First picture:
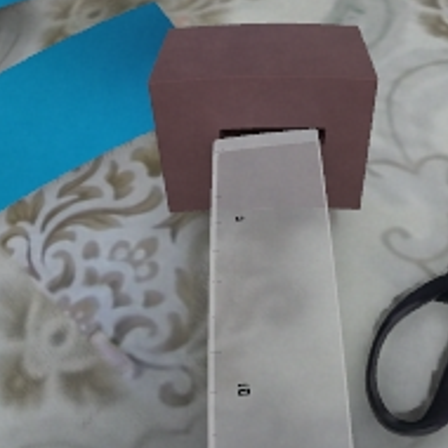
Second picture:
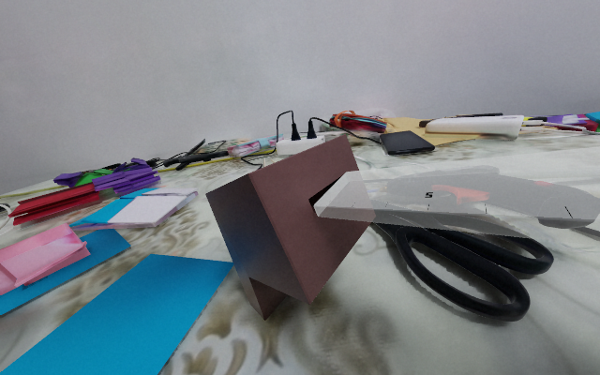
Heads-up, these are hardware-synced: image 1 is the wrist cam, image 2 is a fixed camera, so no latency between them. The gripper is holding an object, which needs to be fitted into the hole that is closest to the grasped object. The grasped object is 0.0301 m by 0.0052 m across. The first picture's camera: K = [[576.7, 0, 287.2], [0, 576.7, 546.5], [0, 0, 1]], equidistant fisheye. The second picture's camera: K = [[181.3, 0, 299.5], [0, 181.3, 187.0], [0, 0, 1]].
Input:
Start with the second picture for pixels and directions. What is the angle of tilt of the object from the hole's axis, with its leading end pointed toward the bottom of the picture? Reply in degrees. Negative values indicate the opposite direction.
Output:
-8
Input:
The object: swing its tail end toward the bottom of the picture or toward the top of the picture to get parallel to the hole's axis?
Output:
up
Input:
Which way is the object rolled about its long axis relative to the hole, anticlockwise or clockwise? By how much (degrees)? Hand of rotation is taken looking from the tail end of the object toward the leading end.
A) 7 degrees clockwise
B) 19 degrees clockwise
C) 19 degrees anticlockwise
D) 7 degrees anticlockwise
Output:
D
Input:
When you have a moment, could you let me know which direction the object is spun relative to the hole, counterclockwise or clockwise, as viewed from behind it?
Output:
Counterclockwise
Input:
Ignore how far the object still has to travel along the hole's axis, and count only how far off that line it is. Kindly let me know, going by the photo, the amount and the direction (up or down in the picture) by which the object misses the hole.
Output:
Down, 0.7 mm
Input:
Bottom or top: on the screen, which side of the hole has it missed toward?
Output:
bottom
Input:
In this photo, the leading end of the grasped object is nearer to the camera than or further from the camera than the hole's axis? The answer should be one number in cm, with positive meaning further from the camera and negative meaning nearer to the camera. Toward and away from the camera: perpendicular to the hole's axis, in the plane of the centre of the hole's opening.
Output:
-0.17
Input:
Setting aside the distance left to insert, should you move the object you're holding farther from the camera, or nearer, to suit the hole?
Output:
Farther
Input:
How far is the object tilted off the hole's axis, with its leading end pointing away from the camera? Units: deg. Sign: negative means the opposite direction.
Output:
-4
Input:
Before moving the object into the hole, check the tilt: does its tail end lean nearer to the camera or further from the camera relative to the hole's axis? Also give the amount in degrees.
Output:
4 degrees further
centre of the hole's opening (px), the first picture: (272, 136)
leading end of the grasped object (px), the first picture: (266, 139)
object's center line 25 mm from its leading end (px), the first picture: (268, 194)
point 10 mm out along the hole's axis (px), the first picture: (272, 152)
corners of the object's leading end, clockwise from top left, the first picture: (213, 139), (317, 128), (318, 140), (216, 151)
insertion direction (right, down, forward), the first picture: [-0.03, -0.95, 0.33]
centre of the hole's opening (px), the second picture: (332, 190)
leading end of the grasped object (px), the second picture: (332, 191)
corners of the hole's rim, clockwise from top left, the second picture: (308, 199), (346, 172), (350, 183), (314, 213)
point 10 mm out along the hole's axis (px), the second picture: (351, 186)
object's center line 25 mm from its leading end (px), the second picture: (395, 190)
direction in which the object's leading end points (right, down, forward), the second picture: [-0.72, 0.03, 0.69]
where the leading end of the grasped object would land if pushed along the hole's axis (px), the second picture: (329, 192)
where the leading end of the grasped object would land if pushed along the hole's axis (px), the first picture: (266, 136)
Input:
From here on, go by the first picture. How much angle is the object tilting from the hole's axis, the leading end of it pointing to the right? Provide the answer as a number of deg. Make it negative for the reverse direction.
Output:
-1
